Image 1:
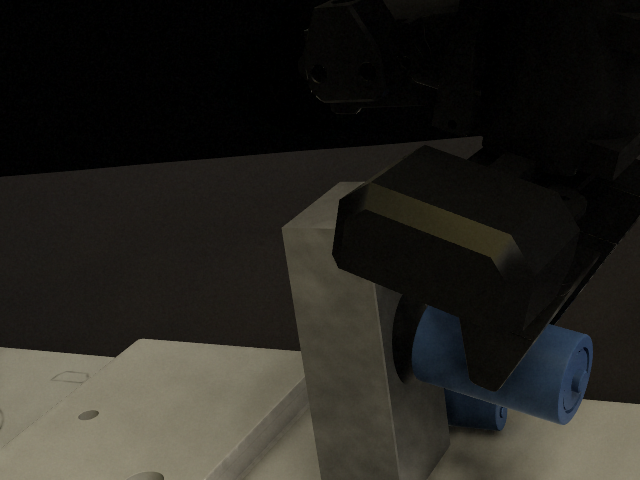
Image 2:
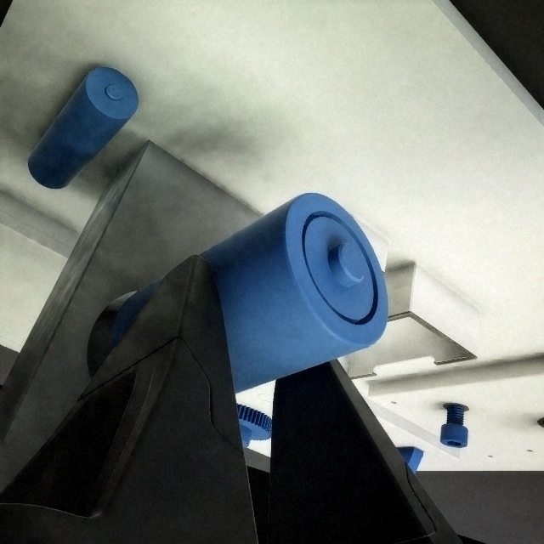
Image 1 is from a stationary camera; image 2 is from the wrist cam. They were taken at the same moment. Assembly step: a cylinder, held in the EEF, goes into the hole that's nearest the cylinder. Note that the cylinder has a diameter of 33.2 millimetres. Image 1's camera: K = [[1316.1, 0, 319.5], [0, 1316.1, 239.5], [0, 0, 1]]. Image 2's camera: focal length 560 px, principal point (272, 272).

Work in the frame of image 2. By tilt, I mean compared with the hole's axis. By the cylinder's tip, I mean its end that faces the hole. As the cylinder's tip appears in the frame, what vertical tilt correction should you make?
Tip tilted up

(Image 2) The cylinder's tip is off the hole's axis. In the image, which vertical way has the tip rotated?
Down

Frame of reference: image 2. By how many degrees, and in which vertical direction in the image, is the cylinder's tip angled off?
3° down

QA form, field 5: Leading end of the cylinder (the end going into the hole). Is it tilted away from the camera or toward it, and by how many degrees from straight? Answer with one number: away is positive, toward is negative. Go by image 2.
-12°

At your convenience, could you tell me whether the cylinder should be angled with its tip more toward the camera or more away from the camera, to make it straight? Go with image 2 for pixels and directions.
Away

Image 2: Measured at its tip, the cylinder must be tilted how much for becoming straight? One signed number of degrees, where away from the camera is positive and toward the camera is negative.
+12°
